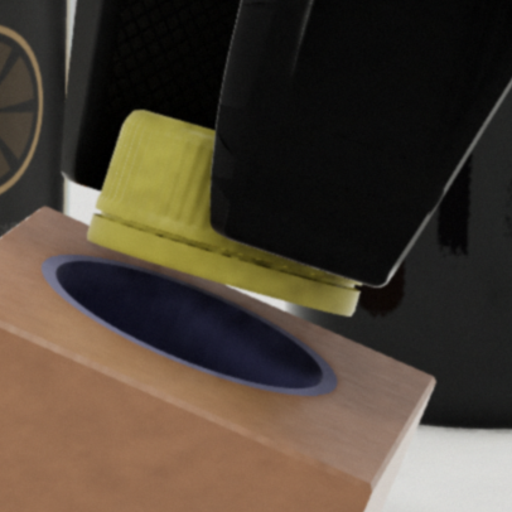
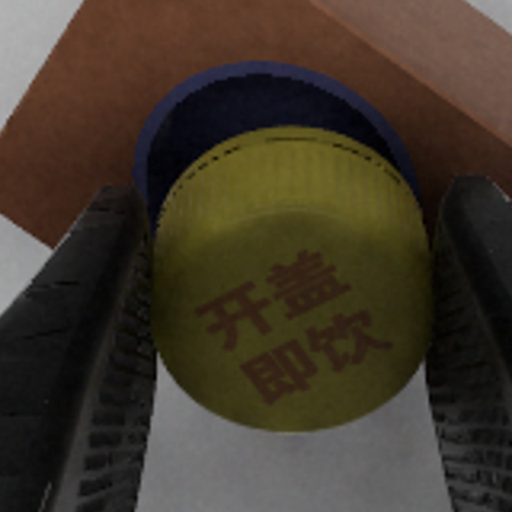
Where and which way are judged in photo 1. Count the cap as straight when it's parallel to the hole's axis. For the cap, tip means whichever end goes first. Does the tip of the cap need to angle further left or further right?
Further left

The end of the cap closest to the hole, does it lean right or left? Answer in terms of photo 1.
It leans right.

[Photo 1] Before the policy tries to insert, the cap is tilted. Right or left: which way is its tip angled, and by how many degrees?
Right, 6 degrees

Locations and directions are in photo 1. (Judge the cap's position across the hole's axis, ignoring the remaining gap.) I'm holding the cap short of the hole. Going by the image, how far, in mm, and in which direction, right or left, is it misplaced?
1.1 mm, right

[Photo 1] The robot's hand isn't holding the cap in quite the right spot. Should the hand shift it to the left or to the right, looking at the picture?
It should shift it to the left.

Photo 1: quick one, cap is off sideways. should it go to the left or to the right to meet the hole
to the left

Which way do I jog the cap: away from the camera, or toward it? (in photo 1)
toward

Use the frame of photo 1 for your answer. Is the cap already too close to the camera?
No

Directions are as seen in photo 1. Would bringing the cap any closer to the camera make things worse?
No

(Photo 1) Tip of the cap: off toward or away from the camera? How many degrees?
Toward, 11°

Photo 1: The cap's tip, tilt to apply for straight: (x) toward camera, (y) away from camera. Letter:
y
